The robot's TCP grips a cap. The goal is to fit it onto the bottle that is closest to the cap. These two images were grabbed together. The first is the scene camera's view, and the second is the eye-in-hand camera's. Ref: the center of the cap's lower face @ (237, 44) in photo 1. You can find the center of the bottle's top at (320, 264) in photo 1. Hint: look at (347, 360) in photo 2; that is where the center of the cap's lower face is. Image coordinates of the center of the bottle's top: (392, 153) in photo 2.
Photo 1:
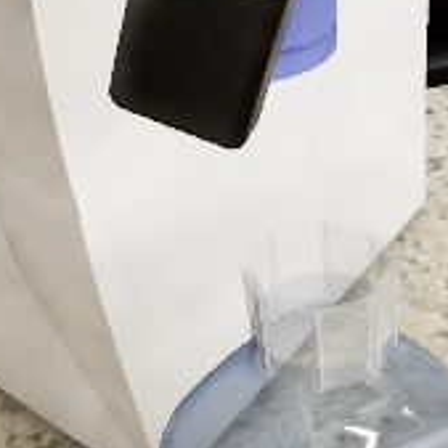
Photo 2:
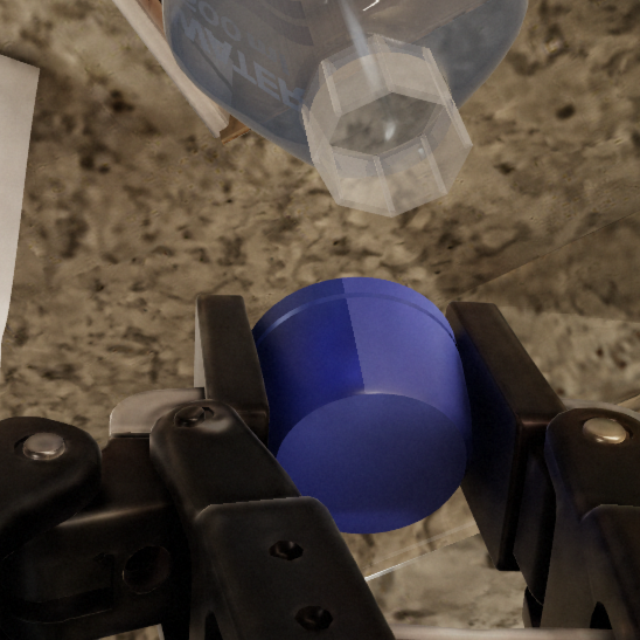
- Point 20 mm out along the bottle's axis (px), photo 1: (315, 160)
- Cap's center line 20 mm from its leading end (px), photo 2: (368, 458)
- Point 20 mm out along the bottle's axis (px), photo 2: (415, 225)
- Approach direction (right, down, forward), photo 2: [0.00, -0.57, 0.82]
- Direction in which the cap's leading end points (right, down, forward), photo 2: [0.01, -0.51, 0.86]
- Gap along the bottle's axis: 33.9 mm
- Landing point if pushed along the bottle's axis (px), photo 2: (319, 223)
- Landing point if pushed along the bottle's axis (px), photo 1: (251, 221)

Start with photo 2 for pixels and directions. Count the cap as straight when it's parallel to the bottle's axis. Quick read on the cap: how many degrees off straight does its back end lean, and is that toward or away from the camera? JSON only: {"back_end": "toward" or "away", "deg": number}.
{"back_end": "toward", "deg": 4}

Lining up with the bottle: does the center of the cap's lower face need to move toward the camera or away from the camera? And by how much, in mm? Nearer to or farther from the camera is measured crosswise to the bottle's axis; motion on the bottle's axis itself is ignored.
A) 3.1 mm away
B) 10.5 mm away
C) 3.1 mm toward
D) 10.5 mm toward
D

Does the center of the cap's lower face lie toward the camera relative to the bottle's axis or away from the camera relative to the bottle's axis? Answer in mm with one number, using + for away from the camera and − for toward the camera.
+10.5

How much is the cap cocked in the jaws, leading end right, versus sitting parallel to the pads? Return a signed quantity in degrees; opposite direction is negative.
0

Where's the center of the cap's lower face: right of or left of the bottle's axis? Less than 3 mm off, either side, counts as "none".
Left

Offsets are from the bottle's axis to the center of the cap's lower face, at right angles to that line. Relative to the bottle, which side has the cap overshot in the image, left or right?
Left

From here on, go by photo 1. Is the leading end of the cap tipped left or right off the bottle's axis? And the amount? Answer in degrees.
Left, 4 degrees

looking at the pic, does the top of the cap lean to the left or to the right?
right

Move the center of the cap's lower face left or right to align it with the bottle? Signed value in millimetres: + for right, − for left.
+11.3

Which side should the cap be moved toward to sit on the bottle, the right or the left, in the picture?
right
